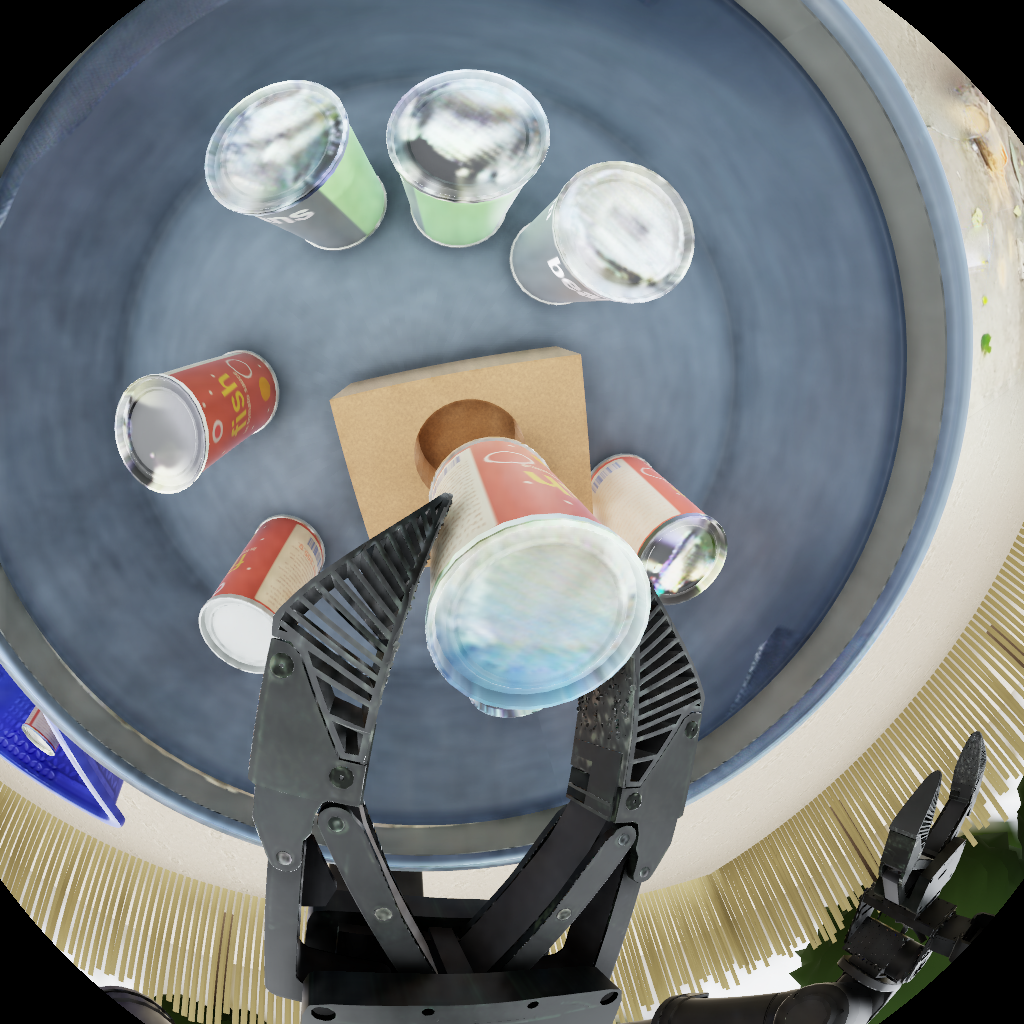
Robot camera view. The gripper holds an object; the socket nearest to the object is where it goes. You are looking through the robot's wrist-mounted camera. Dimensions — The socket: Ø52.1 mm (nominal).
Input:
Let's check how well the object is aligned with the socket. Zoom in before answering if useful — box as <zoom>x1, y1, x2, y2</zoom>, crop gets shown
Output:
<zoom>190, 280, 670, 760</zoom>
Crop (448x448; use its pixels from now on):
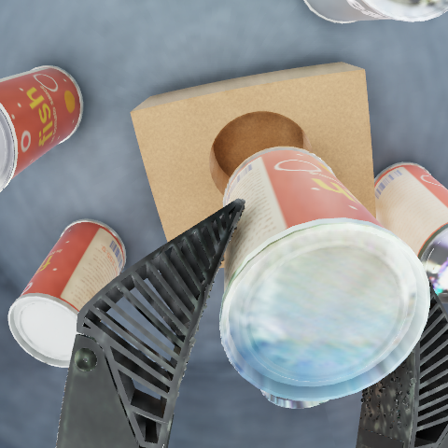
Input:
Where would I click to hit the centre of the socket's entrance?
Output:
(261, 162)
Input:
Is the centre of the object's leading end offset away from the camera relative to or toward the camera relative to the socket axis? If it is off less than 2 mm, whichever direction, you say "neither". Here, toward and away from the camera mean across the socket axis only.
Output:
away
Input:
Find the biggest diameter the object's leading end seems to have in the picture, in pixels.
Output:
119 px
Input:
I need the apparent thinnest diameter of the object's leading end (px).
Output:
111 px
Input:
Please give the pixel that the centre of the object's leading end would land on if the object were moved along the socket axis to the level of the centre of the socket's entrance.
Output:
(275, 176)
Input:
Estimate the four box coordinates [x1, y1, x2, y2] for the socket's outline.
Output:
[209, 111, 313, 210]
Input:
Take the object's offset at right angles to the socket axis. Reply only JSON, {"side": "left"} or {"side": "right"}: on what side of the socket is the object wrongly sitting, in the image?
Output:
{"side": "right"}
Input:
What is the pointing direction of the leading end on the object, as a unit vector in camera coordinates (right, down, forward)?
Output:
[-0.17, -0.34, 0.92]
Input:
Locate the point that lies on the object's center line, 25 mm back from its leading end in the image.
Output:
(291, 226)
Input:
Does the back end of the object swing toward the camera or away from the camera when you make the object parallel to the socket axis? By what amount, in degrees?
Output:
away, 5 deg
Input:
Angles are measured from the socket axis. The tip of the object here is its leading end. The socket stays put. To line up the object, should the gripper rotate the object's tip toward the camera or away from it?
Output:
Rotate the tip 5° toward the camera.
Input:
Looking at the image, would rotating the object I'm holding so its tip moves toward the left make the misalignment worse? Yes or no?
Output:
Yes
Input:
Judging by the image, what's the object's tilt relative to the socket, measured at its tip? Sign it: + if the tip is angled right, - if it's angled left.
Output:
-2°
